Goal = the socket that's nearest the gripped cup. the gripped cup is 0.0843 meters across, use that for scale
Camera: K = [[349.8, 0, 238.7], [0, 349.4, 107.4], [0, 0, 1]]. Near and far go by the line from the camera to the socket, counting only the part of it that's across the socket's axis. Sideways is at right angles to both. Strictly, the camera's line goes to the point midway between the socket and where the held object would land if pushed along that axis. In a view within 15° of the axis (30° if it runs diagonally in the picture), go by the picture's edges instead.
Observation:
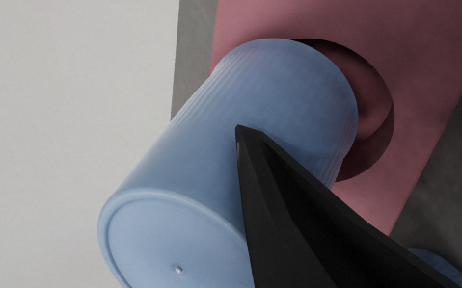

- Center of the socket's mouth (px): (307, 117)
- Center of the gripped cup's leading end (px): (276, 114)
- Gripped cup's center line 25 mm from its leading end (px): (263, 135)
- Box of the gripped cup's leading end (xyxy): [207, 37, 358, 179]
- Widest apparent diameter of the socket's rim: 164 px
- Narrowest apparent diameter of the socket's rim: 142 px
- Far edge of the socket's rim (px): (275, 171)
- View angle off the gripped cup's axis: 29°
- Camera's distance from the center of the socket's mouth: 19.3 cm
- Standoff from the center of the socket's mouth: 4 mm
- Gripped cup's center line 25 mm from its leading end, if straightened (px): (262, 136)
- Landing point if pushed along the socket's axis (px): (278, 110)
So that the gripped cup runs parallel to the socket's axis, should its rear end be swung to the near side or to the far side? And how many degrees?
1° to the far side
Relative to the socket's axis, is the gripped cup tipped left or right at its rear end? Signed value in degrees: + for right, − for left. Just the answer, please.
0
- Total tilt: 1°
